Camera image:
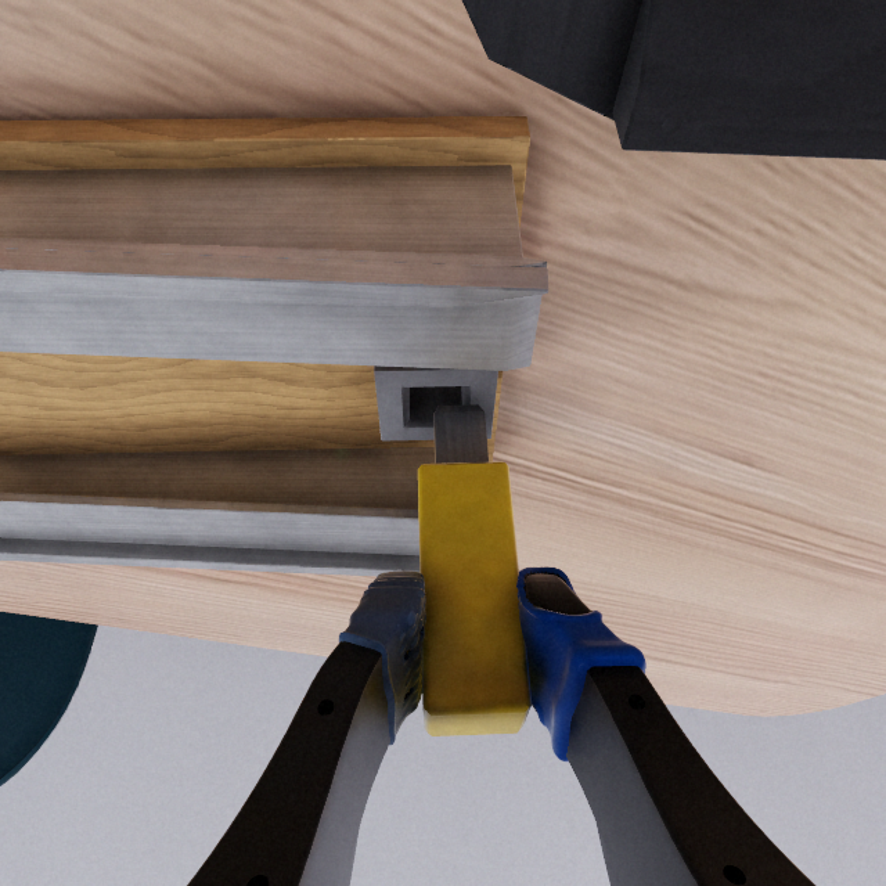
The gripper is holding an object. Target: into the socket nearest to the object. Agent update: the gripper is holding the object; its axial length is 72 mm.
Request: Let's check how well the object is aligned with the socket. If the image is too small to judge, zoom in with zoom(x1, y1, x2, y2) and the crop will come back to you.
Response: zoom(330, 360, 570, 600)
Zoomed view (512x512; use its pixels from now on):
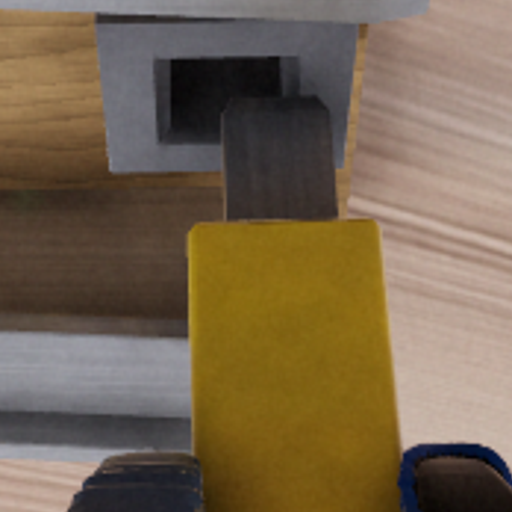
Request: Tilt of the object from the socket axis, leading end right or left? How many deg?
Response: left, 0.5°
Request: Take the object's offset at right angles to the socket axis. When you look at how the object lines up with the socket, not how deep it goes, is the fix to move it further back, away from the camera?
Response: No
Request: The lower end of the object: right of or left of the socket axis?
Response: right
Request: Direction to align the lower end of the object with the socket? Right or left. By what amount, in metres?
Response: left, 0.0052 m
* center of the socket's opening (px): [227, 102]
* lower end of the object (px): [273, 120]
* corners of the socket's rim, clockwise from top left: [157, 61], [296, 59], [291, 139], [162, 142]
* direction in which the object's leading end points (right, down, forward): [-0.04, -0.84, 0.54]
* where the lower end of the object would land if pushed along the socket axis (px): [273, 118]
